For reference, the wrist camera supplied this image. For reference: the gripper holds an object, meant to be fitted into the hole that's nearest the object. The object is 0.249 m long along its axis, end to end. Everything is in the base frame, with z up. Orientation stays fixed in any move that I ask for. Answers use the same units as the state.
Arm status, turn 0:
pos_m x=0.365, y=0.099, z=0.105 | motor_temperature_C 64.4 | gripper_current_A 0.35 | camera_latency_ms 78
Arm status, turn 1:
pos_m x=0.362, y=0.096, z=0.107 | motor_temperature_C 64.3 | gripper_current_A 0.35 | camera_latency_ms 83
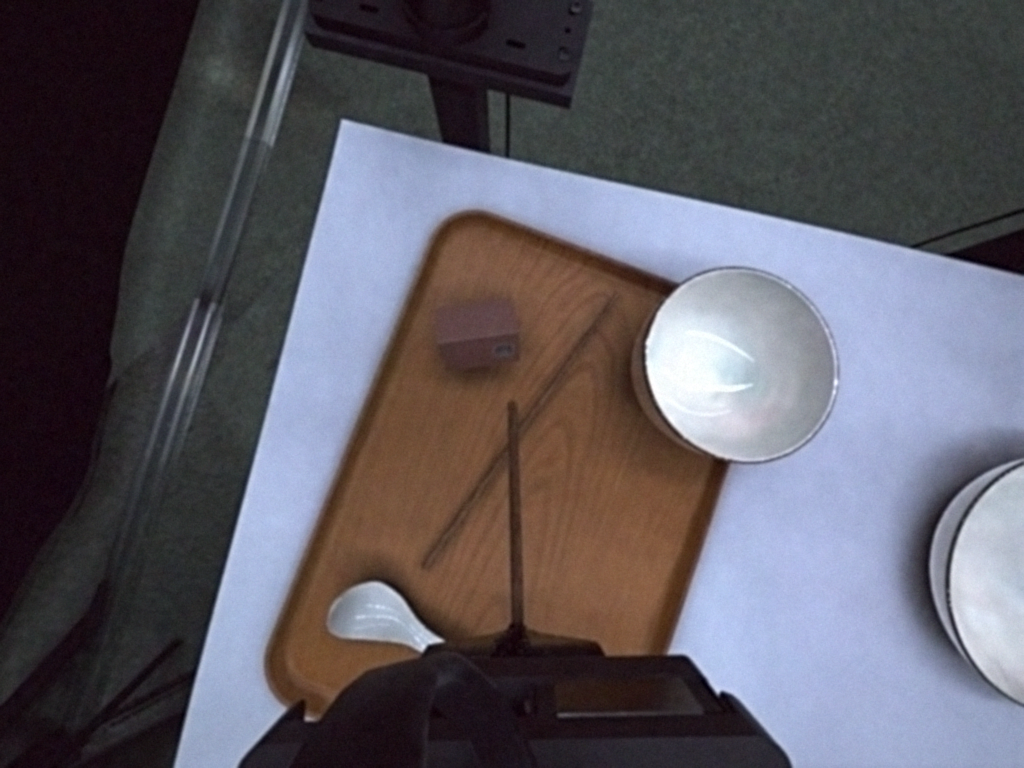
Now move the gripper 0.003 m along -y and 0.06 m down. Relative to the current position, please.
x=0.000, y=-0.003, z=-0.060

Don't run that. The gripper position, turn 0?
x=0.365, y=0.099, z=0.105
